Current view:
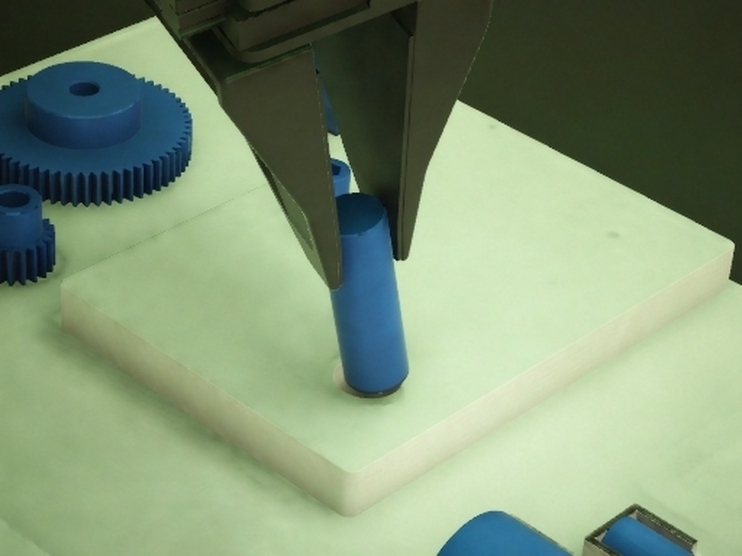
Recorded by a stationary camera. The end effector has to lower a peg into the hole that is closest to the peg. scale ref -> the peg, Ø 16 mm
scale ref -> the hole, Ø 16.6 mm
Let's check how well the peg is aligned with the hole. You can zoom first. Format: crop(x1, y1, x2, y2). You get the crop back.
crop(180, 140, 560, 520)
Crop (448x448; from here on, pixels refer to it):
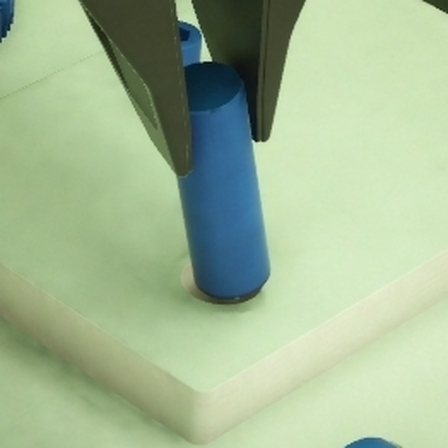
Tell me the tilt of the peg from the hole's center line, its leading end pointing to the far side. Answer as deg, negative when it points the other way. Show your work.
If it were straight, the peg would be seen about 54° from end-on
It's seen about 47° from end-on
Its upper end leans 54 - 47 = 7° to the near side, so its leading end points to the far side
=> 7
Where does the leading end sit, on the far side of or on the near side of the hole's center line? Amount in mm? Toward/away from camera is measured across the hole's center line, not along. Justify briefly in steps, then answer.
Leading end at (232, 273), hole at (222, 279)
Gap along the axis ≈ 4.4 mm
Pushed straight in, it lands at (231, 291)
Its miss has a component of 11.0 px to the near side
Scale that way ≈ 2.87 px/mm
Offset = 11.0 / 2.87 = 3.8 mm
=> 3.8 mm to the near side
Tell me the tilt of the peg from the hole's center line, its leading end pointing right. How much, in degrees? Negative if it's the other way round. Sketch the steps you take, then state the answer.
Leading end at (232, 273)
50 mm back along its center line: (202, 86)
If it were straight, that would be at (249, 66)
The difference has a component of 45.0 px left
At about 5.17 px/mm, that's 45.0 / 5.17 = 8.7 mm
Its upper end leans asin(8.7 / 50) = 10° that way, so its leading end points right
=> 10
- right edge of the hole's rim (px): (263, 282)
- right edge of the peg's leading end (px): (271, 272)
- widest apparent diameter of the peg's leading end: 78 px
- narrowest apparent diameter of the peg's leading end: 53 px
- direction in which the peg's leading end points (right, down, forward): [0.12, 0.75, 0.65]
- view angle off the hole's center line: 54 degrees
